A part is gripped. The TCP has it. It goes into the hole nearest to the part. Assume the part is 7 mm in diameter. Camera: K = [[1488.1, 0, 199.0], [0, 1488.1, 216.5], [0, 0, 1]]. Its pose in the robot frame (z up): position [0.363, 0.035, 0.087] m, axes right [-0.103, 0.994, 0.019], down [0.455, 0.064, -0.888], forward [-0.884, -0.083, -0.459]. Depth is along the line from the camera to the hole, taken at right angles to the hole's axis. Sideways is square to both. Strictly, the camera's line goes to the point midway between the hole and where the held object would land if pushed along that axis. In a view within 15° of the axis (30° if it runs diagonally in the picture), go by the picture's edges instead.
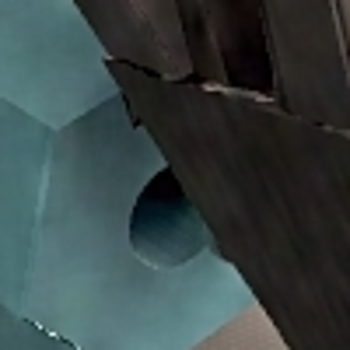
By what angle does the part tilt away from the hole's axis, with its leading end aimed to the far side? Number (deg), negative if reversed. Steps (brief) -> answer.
Leading end at [227, 215]
10 mm back along its center line: [306, 257]
If it were straight, that would be at [307, 263]
The difference has a component of 3.6 px to the near side
At about 8.3 px/mm, that's 3.6 / 8.3 = 0.4 mm
Its back end leans asin(0.4 / 10) = 2° that way, so its leading end points to the far side
So: +2

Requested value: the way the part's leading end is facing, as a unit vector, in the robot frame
[-0.73, -0.68, -0.06]

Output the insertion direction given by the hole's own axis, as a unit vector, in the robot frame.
[-0.73, -0.69, 0.00]

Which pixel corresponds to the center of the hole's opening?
[177, 214]

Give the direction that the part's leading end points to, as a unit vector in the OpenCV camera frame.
[-0.60, -0.33, 0.73]

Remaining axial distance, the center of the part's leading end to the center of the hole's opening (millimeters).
5.0 mm

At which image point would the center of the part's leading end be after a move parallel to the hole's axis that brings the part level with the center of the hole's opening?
[191, 193]
